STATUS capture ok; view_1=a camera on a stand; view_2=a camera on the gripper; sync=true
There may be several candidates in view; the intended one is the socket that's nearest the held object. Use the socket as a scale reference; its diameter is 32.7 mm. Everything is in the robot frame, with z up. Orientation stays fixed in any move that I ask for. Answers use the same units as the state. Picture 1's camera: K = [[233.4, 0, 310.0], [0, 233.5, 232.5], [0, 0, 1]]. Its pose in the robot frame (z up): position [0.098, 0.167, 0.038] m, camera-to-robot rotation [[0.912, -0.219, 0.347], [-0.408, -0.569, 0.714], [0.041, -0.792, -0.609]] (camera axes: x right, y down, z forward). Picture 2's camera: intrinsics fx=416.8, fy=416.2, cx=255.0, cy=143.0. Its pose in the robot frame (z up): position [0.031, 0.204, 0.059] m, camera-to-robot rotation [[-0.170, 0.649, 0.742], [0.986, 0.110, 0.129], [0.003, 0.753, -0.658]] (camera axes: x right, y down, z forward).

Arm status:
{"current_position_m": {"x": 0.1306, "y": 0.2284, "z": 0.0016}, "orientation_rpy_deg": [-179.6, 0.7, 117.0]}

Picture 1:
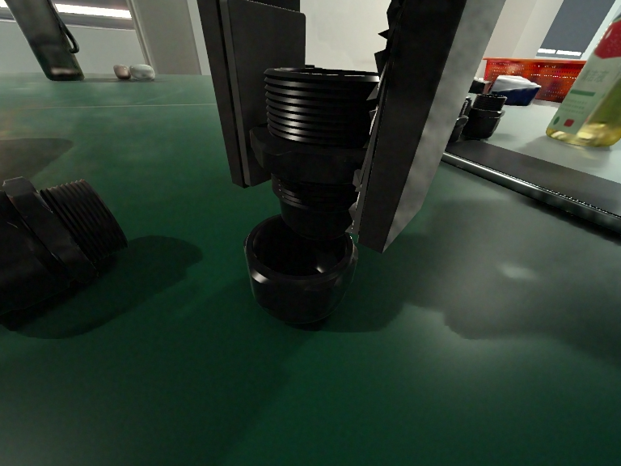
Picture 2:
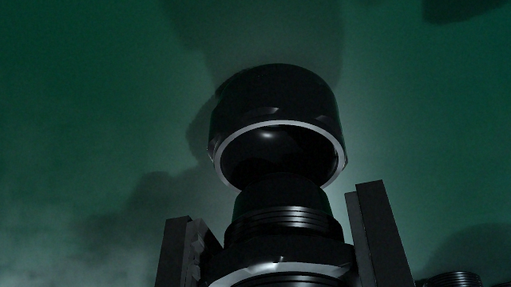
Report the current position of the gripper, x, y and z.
{"x": 0.1306, "y": 0.2284, "z": 0.0016}

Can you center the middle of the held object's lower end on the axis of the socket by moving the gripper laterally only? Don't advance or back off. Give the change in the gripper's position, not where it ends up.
{"x": -0.0082, "y": -0.0020, "z": 0.0000}
